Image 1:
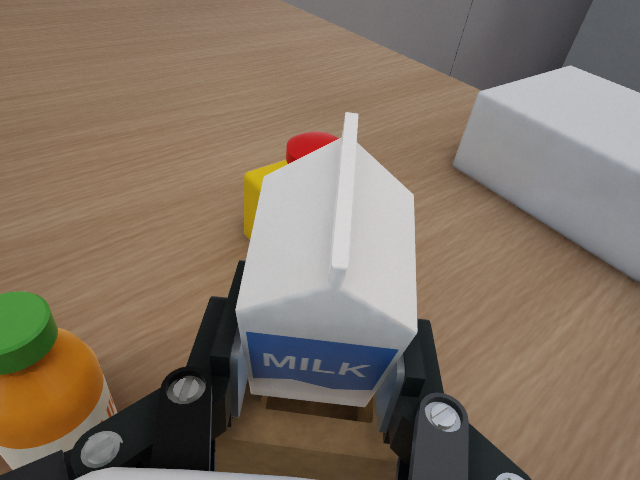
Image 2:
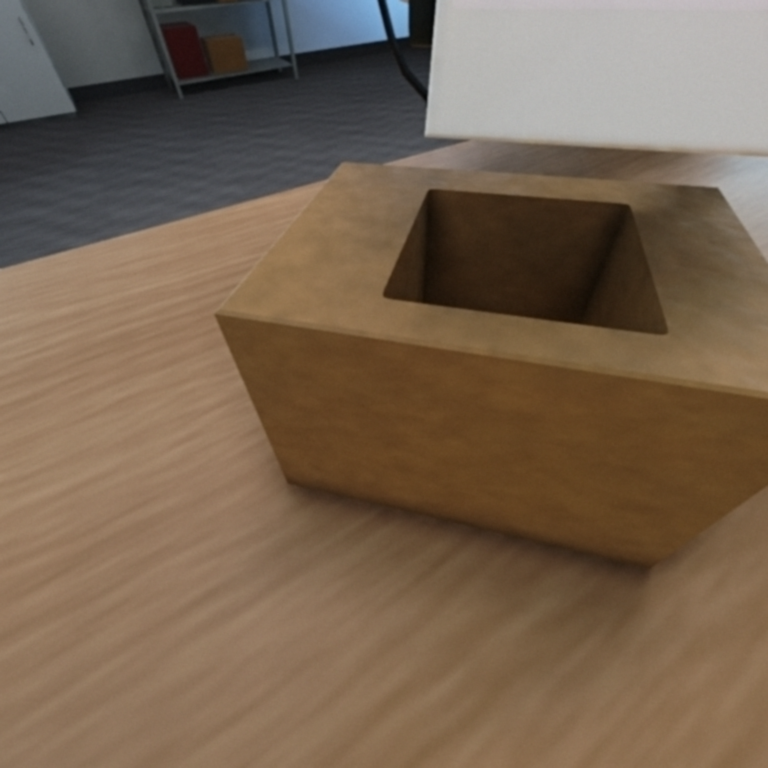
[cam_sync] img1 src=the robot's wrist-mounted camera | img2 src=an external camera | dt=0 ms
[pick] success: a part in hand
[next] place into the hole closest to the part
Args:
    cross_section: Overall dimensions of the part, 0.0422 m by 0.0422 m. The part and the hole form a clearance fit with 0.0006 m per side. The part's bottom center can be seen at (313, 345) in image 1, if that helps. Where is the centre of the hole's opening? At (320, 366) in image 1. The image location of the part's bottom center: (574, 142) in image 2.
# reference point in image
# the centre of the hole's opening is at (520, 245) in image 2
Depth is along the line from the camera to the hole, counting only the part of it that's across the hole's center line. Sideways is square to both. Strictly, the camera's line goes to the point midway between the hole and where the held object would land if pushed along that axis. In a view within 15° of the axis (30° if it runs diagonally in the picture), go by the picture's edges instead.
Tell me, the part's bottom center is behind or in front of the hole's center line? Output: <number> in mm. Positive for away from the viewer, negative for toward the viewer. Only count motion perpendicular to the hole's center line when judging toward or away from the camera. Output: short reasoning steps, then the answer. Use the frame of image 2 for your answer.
Image 2: bottom at (574, 142), hole at (520, 245)
Image 1: bottom at (313, 345), hole at (320, 366)
Let g be the gap along the axis, d the offset away from image 2's camera, and s the offset to the right in image 2
s ≈ 4.2 mm
In image 2 it looks 16.3 mm out along the axis: 0.88 g + 0.47 d - 0.01 s = 16.3
In image 1 it looks 6.9 mm out along the axis: 0.55 g - 0.83 d + 0.01 s = 6.9
Solving: g = 17.0 mm, d = 3.0 mm
Answer: 3.0
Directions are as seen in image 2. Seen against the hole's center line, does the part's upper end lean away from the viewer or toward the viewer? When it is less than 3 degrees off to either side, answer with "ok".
away
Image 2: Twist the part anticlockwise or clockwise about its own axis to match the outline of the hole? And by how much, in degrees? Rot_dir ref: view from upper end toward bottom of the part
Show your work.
Across its bottom, its midline runs from (443, 134) to (720, 150)
Matched to the hole, that would run from (443, 134) to (721, 150)
So it's rolled about 1° anticlockwise
Answer: 1 degree clockwise
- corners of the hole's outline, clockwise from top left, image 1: (277, 318), (372, 331), (372, 423), (259, 407)
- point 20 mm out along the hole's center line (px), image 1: (326, 337)
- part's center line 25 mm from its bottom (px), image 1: (318, 320)
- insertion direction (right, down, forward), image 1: [-0.11, 0.75, 0.66]
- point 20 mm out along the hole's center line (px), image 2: (550, 123)
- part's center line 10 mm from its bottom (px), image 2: (594, 62)
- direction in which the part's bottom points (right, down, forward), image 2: [-0.04, 0.84, 0.55]
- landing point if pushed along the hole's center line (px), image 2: (545, 240)
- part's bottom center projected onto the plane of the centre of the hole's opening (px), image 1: (309, 370)
